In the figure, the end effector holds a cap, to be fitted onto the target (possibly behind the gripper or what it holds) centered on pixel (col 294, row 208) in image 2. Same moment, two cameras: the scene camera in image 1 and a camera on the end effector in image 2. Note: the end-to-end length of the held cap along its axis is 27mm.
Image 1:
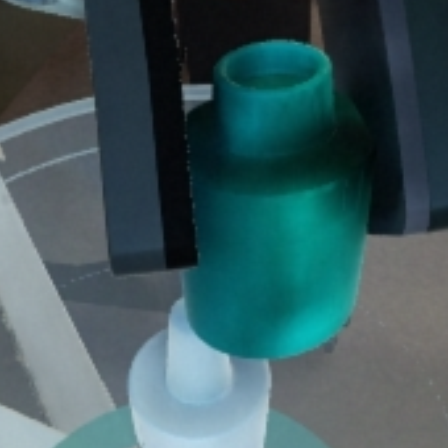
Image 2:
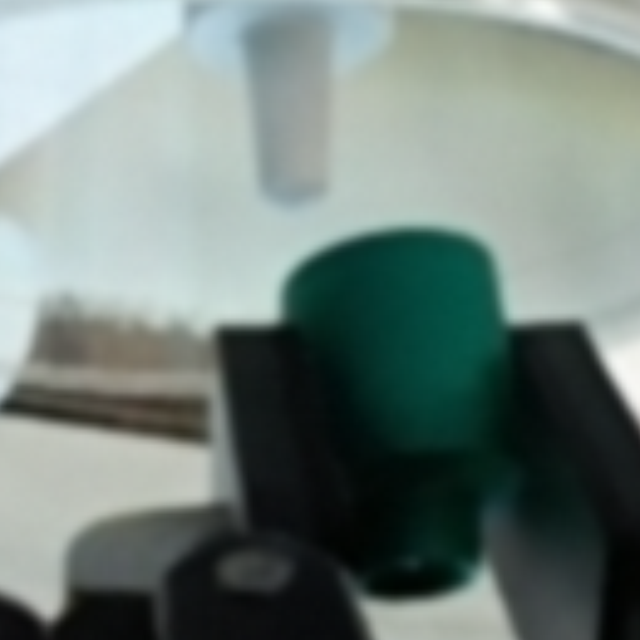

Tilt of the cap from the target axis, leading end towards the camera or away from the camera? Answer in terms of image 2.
away
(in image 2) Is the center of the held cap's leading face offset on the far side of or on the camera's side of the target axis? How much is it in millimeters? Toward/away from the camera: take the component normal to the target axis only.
4 mm to the far side
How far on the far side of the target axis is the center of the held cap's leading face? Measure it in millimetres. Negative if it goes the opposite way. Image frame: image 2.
4
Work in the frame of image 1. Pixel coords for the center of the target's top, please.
x=195, y=307
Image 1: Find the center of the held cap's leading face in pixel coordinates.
x=271, y=300
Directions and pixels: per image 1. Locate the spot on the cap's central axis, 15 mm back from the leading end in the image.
x=273, y=183
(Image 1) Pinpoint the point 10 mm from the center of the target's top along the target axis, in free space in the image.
x=191, y=251
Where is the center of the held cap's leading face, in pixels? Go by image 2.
x=386, y=275
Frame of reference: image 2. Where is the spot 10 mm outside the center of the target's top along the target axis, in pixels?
x=299, y=325
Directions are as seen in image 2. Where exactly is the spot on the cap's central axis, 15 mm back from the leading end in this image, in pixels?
x=402, y=439
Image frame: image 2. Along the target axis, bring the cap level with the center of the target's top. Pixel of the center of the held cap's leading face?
x=383, y=223
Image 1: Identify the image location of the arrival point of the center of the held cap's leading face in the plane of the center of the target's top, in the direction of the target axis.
x=269, y=324
